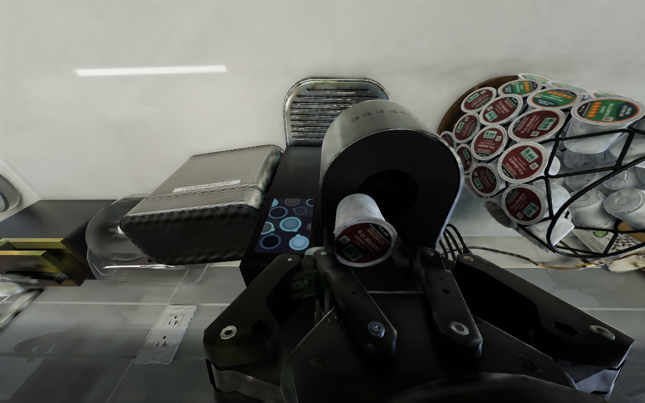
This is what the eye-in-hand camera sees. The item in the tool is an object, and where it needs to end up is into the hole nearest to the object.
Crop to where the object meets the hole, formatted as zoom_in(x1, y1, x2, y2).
zoom_in(250, 120, 440, 310)
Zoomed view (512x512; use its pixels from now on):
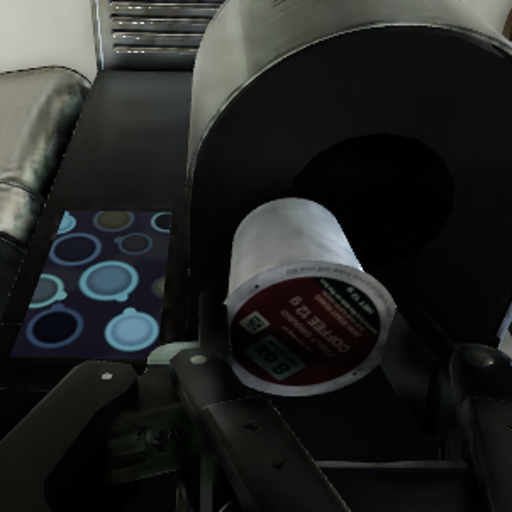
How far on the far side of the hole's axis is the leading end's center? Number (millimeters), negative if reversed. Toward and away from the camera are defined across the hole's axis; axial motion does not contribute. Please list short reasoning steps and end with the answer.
Leading end at [285, 240], hole at [367, 207]
Gap along the axis ≈ 4.4 mm
Pushed straight in, it lands at [284, 232]
Its miss has a component of 4.7 px farther from the camera
Scale that way ≈ 2.32 px/mm
Offset = 4.7 / 2.32 = 2.0 mm
So: +2.0
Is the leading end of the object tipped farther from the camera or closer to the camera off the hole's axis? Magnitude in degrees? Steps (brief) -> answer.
Leading end at [285, 240]
30 mm back along its center line: [297, 299]
If it were straight, that would be at [295, 304]
The difference has a component of 4.4 px closer to the camera
At about 2.42 px/mm, that's 4.4 / 2.42 = 1.8 mm
Its tail end leans asin(1.8 / 30) = 3° that way, so its leading end points farther from the camera
So: farther, 3°
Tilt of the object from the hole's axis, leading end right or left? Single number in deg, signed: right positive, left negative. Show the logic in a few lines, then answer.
Leading end at [285, 240]
30 mm back along its center line: [297, 299]
If it were straight, that would be at [295, 304]
The difference has a component of 2.6 px right
At about 3.38 px/mm, that's 2.6 / 3.38 = 0.8 mm
Its tail end leans asin(0.8 / 30) = 2° that way, so its leading end points left
So: -2
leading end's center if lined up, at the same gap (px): [370, 215]
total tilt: 4°
